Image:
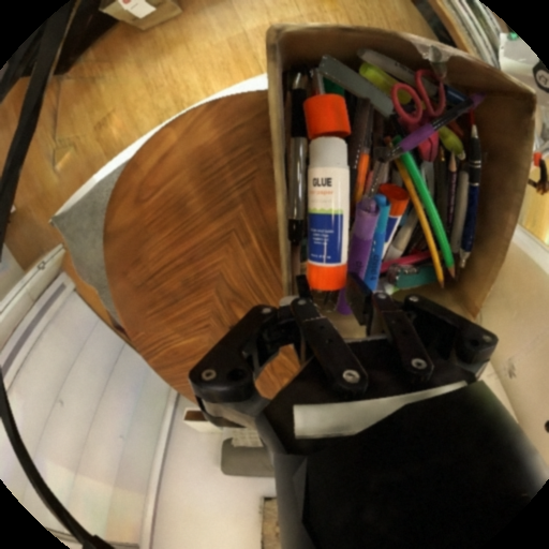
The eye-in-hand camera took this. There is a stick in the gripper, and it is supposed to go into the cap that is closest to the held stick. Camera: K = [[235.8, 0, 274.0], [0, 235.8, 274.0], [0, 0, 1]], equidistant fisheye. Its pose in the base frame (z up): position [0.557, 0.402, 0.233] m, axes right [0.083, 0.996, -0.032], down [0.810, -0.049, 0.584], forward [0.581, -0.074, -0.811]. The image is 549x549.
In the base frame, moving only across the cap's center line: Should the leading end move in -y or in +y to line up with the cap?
+y

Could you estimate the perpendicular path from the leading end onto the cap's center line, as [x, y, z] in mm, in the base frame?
[-0.3, 1.8, 0.5]
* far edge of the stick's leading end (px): [328, 145]

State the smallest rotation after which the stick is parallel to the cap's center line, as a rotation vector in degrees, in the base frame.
[-2, 4, 7]
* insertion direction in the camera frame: [-0.16, -0.93, -0.32]

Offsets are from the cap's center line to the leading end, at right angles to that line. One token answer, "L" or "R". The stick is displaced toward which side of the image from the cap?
L
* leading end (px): [327, 140]

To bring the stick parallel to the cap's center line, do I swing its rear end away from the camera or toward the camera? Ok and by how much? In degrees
away, 5.2°

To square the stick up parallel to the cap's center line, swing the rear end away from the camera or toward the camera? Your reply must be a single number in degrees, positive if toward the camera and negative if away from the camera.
-5.2
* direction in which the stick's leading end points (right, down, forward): [-0.03, -0.96, -0.27]

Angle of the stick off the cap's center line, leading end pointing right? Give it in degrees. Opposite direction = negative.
6.4

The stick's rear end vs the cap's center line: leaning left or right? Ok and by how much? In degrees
left, 6.4°

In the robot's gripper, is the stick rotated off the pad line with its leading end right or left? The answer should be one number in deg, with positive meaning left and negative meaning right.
-1.2
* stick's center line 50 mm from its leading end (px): [329, 216]
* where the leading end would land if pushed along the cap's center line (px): [327, 136]
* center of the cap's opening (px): [329, 135]

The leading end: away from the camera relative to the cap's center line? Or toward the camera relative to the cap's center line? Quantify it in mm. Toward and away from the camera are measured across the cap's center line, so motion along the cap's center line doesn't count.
Hard to tell from this view: somewhere between 3 mm toward and 12 mm away. I'd look again from closer, or from another side.
